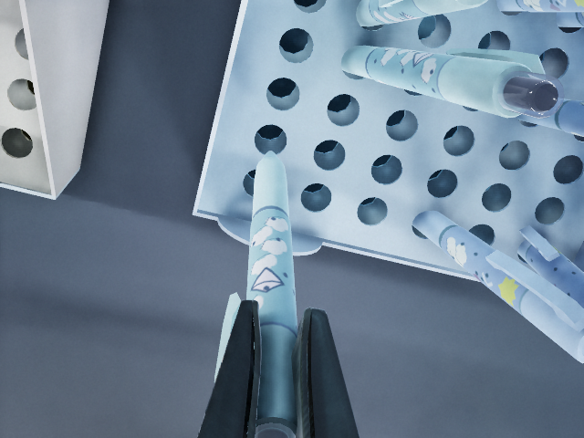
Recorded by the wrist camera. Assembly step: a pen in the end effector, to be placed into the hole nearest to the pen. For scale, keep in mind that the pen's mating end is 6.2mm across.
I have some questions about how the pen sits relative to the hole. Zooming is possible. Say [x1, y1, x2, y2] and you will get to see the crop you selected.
[240, 100, 340, 200]
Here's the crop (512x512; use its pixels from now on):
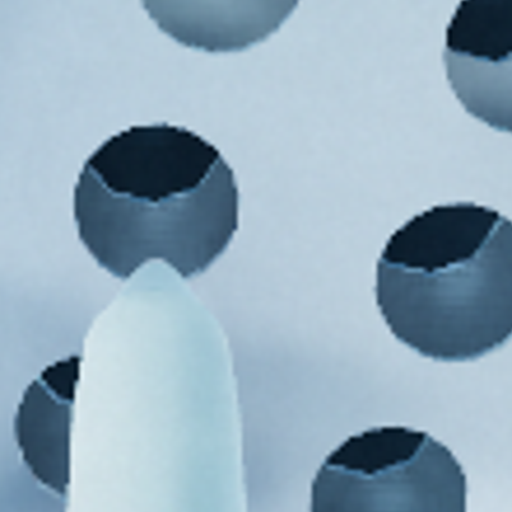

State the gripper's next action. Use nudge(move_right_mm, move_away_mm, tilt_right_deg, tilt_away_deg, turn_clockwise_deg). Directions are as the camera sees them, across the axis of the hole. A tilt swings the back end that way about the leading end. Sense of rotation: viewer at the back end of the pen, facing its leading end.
nudge(0.0, -1.7, 0, -6, 0)

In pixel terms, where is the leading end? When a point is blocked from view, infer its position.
[156, 274]

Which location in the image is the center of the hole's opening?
[156, 205]

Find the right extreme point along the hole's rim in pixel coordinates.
[240, 206]

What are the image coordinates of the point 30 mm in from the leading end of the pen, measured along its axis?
[155, 467]

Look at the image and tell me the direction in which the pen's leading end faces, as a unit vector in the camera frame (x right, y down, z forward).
[-0.03, -0.47, 0.88]

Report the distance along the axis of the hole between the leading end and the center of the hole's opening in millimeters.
11.1 mm

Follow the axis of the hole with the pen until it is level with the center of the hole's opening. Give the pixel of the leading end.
[156, 229]
